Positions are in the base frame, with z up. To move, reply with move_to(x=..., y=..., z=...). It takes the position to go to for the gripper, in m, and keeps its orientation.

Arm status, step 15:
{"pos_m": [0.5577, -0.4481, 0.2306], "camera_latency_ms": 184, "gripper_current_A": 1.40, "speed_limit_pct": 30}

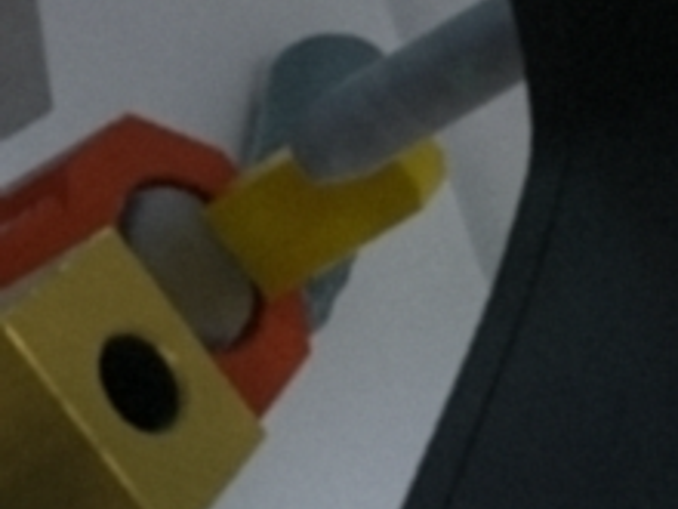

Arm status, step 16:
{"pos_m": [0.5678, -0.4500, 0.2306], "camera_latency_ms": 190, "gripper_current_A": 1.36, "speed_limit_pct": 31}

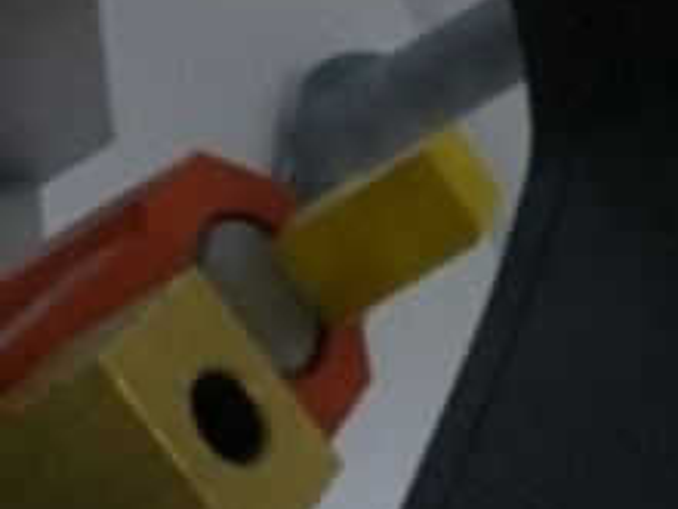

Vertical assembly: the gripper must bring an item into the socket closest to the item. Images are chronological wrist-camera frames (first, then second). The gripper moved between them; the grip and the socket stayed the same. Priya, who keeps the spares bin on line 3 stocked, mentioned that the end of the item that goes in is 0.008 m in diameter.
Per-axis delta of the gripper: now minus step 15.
[0.0101, -0.0019, 0.0000]
